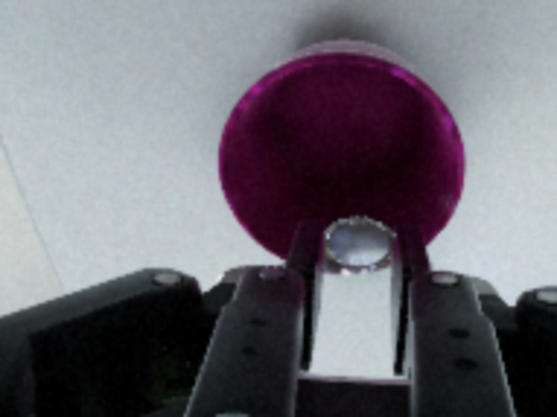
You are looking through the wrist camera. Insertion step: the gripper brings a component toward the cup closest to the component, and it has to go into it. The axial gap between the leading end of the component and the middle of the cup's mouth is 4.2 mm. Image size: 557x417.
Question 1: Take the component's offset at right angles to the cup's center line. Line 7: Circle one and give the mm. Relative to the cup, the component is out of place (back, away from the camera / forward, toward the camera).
Back, away from the camera, 16.2 mm
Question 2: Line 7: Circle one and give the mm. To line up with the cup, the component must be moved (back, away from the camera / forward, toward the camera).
Forward, toward the camera, 16.2 mm
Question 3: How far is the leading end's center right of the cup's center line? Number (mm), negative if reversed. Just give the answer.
5.6
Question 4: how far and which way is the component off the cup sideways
5.6 mm right
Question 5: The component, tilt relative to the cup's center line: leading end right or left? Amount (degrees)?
left, 0.8°
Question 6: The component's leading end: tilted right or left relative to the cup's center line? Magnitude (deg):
left, 0.8°
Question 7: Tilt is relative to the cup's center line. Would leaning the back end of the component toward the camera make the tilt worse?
No
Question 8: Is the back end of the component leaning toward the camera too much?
No
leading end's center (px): [358, 243]
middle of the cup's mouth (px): [340, 173]
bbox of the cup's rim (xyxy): [225, 63, 457, 269]
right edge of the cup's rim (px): [456, 182]
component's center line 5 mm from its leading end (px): [357, 258]
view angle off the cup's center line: 27.9°
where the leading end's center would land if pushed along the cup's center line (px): [359, 234]
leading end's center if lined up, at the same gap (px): [339, 182]
